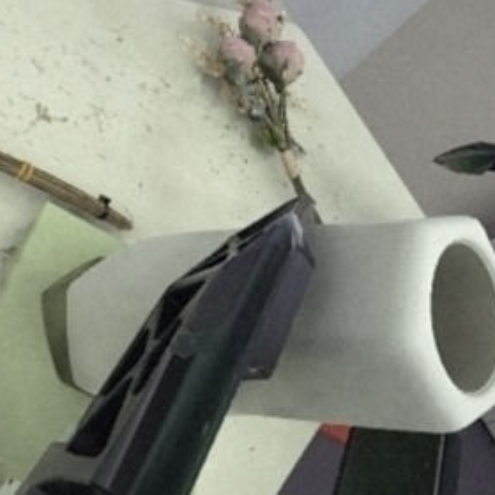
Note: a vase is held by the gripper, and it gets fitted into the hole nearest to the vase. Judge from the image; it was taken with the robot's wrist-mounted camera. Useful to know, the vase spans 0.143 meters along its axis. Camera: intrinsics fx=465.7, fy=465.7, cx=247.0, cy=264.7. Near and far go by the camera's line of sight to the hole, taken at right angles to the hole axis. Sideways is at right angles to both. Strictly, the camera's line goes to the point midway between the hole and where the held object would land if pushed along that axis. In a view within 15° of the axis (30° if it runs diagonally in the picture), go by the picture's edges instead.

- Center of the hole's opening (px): (120, 328)
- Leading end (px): (146, 325)
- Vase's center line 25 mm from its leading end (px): (175, 325)
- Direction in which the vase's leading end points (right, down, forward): [-0.62, 0.11, 0.77]
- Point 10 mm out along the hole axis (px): (131, 320)
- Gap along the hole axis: 19.8 mm
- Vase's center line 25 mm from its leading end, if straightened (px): (179, 302)
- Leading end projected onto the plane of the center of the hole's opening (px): (123, 342)

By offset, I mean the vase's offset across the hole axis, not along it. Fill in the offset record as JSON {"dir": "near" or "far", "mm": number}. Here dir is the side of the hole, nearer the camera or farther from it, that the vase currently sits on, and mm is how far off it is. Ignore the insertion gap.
{"dir": "near", "mm": 3.0}

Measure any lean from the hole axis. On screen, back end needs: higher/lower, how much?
Higher, 14°

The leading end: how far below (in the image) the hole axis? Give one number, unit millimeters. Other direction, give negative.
6.0

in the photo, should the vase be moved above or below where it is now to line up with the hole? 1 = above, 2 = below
1

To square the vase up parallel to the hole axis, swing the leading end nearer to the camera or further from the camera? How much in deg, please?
17° nearer

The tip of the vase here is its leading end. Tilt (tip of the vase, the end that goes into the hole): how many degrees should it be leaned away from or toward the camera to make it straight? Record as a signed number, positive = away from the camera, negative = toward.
-17°
